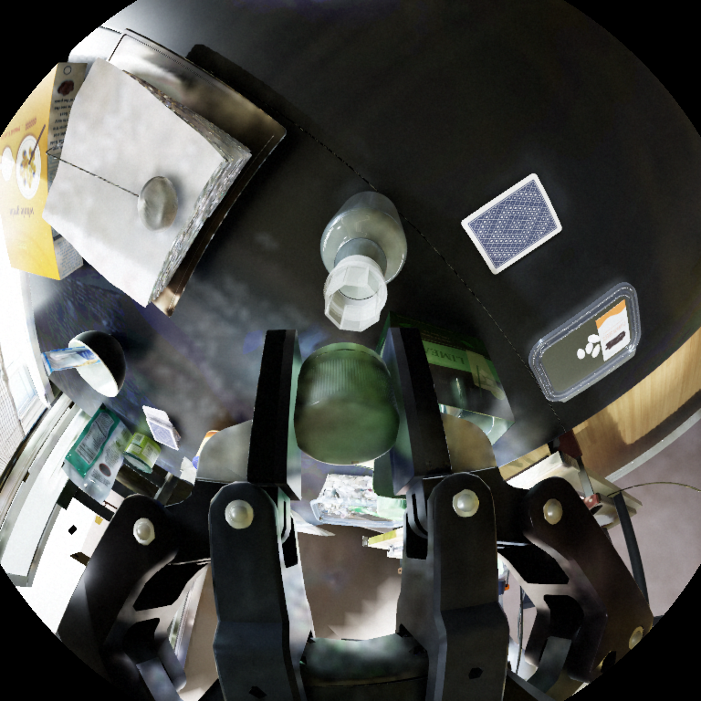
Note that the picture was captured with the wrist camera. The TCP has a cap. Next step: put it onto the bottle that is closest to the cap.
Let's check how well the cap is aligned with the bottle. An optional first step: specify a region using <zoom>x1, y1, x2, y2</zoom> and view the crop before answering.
<zoom>260, 200, 490, 430</zoom>
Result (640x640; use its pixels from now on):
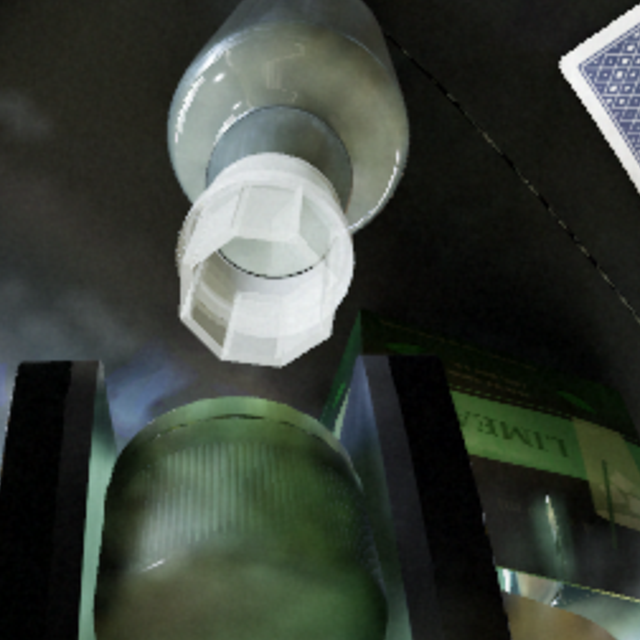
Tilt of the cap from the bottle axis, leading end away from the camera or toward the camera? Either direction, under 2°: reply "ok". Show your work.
Leading end at (233, 502)
10 mm back along its center line: (236, 573)
If it were straight, that would be at (220, 579)
The difference has a component of 7.5 px toward the camera
At about 7.13 px/mm, that's 7.5 / 7.13 = 1.1 mm
Its rear end leans asin(1.1 / 10) = 6° that way, so its leading end points away from the camera
So: Away
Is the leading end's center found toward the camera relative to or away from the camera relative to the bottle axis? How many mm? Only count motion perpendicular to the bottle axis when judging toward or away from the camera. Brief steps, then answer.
Leading end at (233, 502), bottle at (257, 299)
Gap along the axis ≈ 29.4 mm
Pushed straight on, it lands at (259, 343)
Its miss has a component of 42.8 px away from the camera
Scale that way ≈ 6.75 px/mm
Offset = 42.8 / 6.75 = 6.3 mm
So: 6.3 mm away
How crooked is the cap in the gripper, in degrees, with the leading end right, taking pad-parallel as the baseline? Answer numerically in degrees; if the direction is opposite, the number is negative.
1
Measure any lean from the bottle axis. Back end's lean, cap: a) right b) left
a
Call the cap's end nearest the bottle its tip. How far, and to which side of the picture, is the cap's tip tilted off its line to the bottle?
8° to the left
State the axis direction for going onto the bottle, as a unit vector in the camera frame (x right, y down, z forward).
[0.10, -0.61, 0.78]
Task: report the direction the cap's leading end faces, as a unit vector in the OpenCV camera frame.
[-0.05, -0.55, 0.84]
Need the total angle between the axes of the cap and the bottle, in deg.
10
